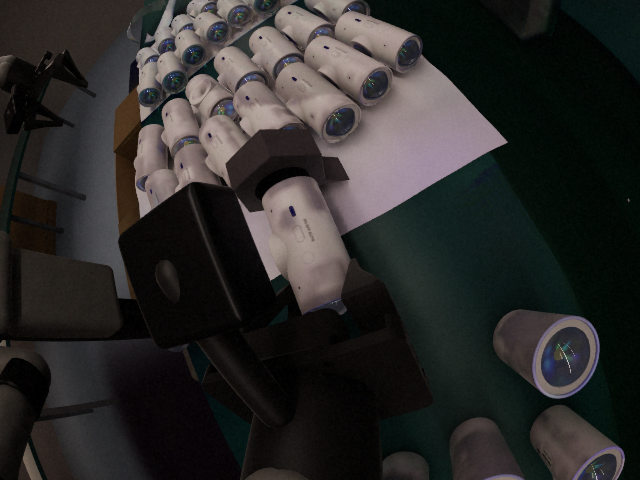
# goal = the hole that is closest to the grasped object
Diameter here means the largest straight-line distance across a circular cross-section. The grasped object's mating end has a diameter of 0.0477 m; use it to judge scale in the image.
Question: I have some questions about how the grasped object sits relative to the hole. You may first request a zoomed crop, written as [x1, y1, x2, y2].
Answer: [200, 150, 410, 360]
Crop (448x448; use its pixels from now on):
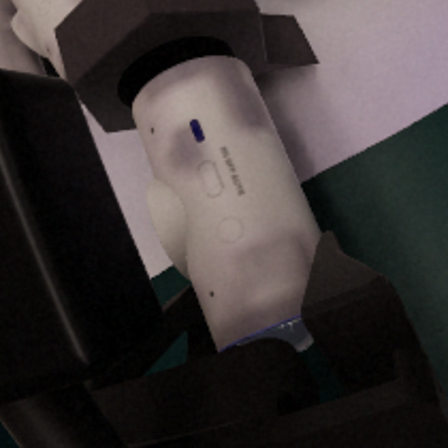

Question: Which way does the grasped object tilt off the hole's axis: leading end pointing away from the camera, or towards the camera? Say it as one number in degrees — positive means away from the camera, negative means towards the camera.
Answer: -1.1

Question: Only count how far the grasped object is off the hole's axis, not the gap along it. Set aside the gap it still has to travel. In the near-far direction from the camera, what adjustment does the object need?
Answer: Move it farther from the camera.

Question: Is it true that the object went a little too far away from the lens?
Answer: No
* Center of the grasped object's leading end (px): [190, 91]
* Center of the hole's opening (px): [176, 76]
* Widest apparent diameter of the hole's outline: 123 px
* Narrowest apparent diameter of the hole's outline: 64 px
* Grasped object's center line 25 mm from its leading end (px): [212, 147]
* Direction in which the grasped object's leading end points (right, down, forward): [-0.36, -0.88, 0.30]
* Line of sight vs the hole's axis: 58.6 degrees
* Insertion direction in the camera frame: [-0.37, -0.87, 0.32]
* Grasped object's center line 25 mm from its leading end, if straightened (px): [213, 146]
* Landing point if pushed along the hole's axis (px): [181, 69]
